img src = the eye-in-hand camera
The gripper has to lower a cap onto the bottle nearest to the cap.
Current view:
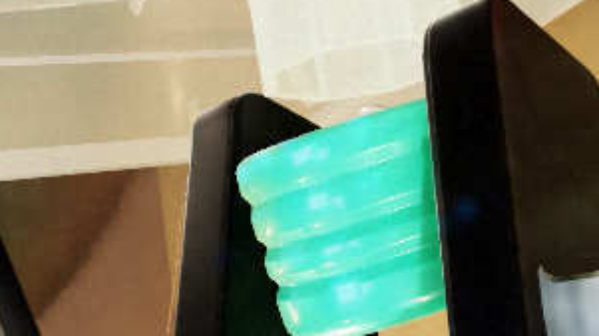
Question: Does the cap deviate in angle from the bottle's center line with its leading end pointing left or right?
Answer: left
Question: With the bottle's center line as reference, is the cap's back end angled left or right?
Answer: right
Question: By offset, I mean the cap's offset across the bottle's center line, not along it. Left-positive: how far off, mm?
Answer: 0.8 mm
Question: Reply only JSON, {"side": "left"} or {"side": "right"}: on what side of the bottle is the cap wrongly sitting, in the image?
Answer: {"side": "left"}
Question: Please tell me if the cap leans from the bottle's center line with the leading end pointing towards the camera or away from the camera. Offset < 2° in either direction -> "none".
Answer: towards
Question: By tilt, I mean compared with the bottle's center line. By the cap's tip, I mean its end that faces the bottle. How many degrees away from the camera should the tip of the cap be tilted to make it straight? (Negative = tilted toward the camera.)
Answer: 9°
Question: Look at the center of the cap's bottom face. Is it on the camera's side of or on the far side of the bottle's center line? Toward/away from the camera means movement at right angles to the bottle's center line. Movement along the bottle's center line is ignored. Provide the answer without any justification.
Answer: far side
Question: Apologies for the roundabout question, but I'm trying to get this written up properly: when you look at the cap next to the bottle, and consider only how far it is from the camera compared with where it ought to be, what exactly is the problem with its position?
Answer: It's too far from the camera
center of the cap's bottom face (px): (364,123)
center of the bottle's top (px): (363,71)
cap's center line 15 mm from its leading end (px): (412,273)
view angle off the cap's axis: 87°
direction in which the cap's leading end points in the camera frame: [-0.31, -0.95, 0.02]
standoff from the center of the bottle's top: 0.45 cm
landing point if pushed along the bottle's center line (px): (356,78)
